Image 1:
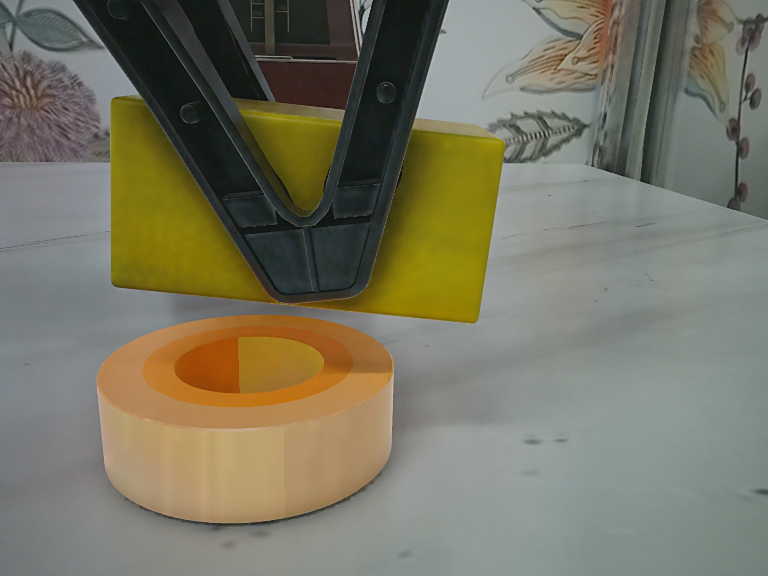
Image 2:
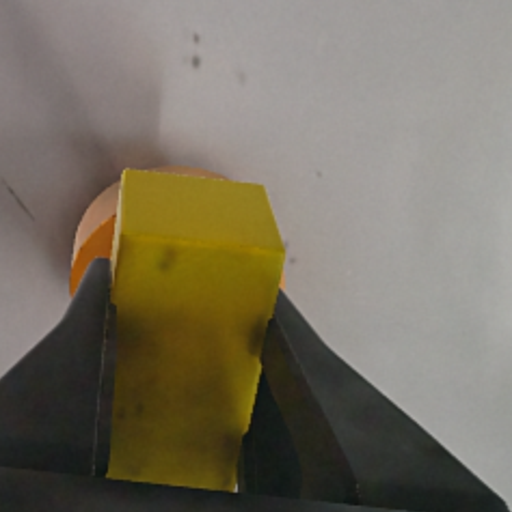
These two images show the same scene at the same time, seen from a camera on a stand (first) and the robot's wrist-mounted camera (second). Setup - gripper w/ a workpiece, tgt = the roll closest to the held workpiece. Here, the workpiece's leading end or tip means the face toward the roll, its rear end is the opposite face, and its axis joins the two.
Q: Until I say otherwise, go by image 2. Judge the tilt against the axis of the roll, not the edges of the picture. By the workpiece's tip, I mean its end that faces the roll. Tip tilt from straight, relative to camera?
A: 5° away from the camera.
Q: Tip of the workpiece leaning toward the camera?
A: No
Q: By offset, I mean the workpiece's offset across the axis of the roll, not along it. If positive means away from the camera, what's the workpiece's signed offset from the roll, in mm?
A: -9.8 mm
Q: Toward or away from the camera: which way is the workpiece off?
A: Toward the camera
